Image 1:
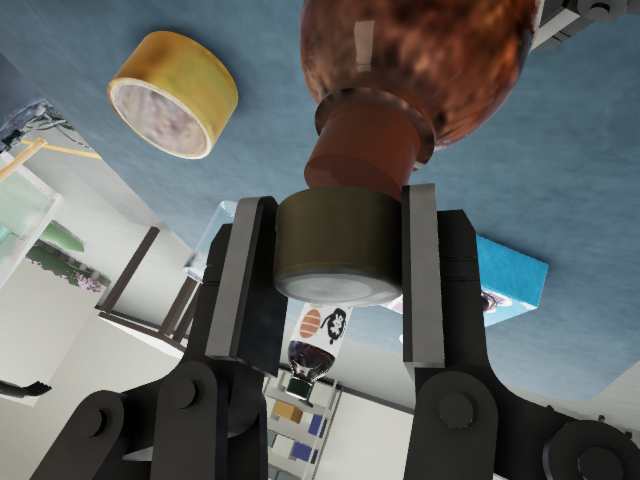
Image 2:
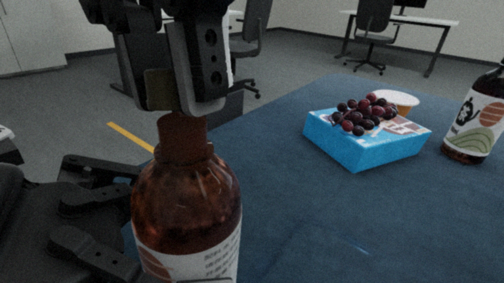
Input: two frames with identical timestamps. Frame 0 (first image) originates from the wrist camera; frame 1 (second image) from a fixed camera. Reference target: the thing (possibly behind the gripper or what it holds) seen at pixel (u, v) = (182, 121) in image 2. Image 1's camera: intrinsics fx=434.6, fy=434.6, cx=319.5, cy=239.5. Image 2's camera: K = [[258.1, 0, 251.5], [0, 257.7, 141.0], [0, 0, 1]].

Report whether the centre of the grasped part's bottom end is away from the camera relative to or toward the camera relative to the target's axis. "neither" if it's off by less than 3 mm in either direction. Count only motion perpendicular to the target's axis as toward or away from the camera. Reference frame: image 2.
neither
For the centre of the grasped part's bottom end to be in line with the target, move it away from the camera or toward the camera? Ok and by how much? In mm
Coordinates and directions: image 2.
toward, 0.3 mm
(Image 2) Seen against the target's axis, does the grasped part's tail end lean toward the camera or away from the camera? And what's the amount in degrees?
away, 17 deg
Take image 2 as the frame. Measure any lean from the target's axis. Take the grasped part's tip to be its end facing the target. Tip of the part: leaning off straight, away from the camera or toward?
Toward
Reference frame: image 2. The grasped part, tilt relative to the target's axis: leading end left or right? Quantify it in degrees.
right, 3 deg
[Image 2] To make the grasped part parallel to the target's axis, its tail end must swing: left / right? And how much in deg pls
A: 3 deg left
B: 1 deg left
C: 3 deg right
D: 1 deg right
C
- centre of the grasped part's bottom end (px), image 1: (342, 217)
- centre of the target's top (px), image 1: (351, 188)
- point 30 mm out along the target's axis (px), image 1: (308, 299)
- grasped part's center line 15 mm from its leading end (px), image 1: (339, 278)
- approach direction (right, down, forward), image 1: [0.34, -0.84, 0.42]
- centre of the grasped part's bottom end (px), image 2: (180, 105)
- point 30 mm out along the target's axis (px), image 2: (177, 62)
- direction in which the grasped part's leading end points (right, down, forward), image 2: [0.06, 0.96, 0.27]
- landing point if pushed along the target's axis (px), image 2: (182, 120)
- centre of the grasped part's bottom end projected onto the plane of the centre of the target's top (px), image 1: (353, 189)
